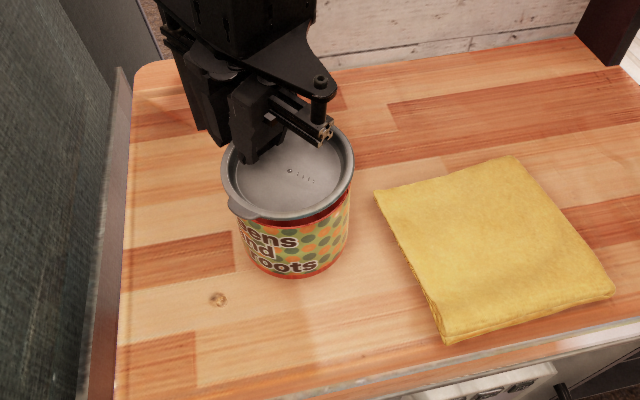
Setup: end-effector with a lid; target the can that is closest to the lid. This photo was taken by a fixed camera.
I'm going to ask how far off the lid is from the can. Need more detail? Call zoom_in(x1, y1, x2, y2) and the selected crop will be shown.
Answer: zoom_in(180, 70, 390, 280)
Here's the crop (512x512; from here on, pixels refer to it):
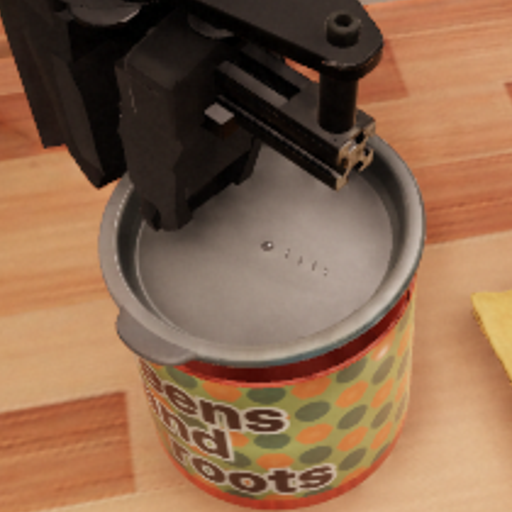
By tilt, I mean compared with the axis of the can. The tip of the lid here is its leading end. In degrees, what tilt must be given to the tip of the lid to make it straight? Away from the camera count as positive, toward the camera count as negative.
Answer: -2°
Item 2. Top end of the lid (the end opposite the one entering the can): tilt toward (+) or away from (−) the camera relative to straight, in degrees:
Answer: 2°
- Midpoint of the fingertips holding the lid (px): [167, 175]
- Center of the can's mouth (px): [266, 260]
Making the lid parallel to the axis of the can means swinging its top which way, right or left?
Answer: Right
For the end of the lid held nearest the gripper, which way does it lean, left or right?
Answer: left
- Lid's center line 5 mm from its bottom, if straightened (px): [263, 226]
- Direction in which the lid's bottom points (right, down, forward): [0.06, 0.56, 0.83]
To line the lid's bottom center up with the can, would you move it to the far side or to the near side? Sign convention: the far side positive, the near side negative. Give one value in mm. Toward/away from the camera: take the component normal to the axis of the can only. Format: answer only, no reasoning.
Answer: -0.1
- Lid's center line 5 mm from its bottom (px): [262, 227]
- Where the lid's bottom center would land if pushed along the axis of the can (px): [266, 260]
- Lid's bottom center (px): [265, 243]
